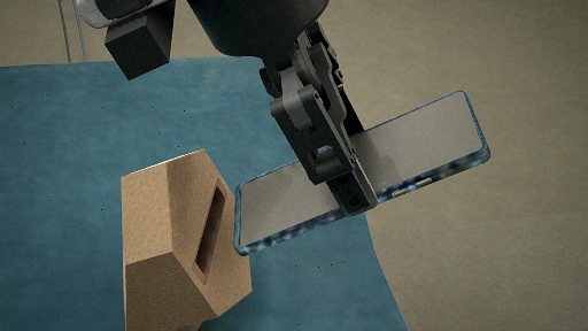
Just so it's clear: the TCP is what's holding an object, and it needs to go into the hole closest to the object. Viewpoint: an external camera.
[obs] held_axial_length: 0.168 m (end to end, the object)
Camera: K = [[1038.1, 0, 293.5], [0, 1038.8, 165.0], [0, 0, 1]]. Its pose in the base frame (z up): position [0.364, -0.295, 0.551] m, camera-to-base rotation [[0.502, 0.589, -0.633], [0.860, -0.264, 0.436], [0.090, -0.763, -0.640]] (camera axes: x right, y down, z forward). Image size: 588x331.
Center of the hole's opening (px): (211, 229)
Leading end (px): (236, 221)
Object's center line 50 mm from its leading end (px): (305, 192)
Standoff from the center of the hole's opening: 18.9 mm
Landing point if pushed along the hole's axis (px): (211, 228)
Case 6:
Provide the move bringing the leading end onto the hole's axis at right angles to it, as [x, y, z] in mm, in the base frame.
[0.3, 0.2, -0.5]
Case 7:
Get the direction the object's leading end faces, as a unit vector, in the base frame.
[-0.37, -0.77, -0.51]
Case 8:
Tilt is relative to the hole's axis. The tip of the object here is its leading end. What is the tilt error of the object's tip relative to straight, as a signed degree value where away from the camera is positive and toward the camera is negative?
-7°
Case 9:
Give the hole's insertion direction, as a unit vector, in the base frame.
[-0.51, -0.69, -0.52]
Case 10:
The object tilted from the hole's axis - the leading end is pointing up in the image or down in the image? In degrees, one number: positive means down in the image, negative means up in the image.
6
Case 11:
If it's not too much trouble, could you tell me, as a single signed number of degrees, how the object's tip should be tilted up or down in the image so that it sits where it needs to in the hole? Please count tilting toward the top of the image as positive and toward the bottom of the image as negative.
+6°
